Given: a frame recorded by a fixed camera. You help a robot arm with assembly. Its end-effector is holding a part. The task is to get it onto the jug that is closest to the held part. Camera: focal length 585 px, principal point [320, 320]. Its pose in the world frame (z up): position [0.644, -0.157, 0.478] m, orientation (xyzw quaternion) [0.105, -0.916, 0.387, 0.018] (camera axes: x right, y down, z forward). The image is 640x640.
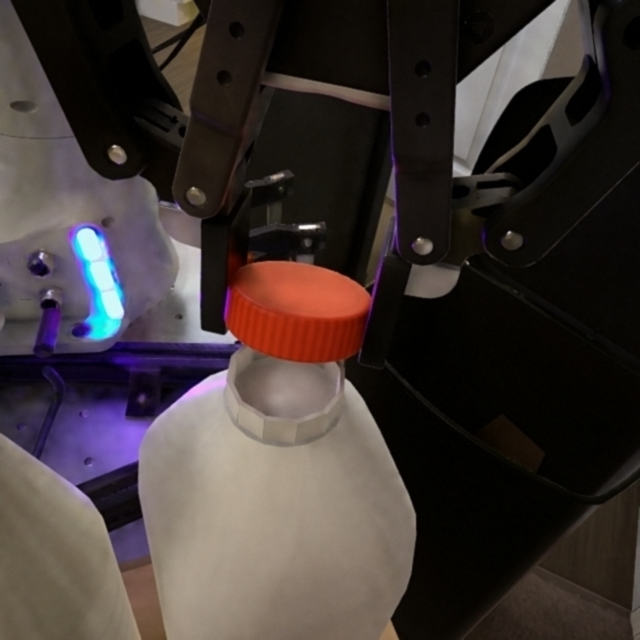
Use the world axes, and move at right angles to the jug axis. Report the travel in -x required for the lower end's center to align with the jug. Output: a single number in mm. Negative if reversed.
0.0

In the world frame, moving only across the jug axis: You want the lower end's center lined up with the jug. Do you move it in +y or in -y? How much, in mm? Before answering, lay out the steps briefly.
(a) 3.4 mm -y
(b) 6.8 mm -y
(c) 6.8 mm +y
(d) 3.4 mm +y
Move right ≈ -0.9 mm, along [-0.99, -0.13, 0.00]
Move away from the camera ≈ -6.8 mm, along [0.13, -0.99, 0.00]
y: -0.9 × -0.13 + -6.8 × -0.99 = 6.8 mm
Answer: c

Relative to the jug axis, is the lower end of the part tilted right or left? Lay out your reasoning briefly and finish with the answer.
Lower end at [294, 329]
10 mm back along its center line: [300, 296]
If it were straight, that would be at [298, 303]
The difference has a component of 2.1 px right
At about 3.69 px/mm, that's 2.1 / 3.69 = 0.6 mm
Its top leans asin(0.6 / 10) = 3° that way, so its lower end points left
Answer: left

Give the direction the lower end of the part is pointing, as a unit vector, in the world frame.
[0.01, 0.33, -0.94]

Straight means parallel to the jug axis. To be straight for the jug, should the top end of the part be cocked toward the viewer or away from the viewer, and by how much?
Toward the viewer, 19°

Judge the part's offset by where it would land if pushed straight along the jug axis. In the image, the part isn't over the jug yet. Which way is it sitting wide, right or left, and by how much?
Right, 0.9 mm

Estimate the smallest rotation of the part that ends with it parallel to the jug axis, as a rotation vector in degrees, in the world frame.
[-19, 1, 0]

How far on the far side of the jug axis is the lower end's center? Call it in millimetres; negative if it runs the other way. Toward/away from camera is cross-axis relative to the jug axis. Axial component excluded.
6.8

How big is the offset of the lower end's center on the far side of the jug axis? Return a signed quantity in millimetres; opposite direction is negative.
6.8

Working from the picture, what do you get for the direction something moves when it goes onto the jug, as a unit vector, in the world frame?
[0.00, 0.00, -1.00]

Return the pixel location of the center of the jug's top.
[286, 373]

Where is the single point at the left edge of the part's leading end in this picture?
[224, 317]

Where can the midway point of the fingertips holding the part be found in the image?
[297, 329]

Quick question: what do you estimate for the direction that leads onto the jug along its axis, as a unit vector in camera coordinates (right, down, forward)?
[-0.11, 0.71, 0.70]

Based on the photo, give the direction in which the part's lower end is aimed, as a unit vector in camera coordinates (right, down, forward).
[-0.18, 0.89, 0.42]

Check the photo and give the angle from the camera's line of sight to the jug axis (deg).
40°

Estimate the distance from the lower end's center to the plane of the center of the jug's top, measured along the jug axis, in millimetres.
11.5 mm

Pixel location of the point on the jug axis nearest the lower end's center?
[289, 346]

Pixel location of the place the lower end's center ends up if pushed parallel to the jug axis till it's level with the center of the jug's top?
[291, 356]
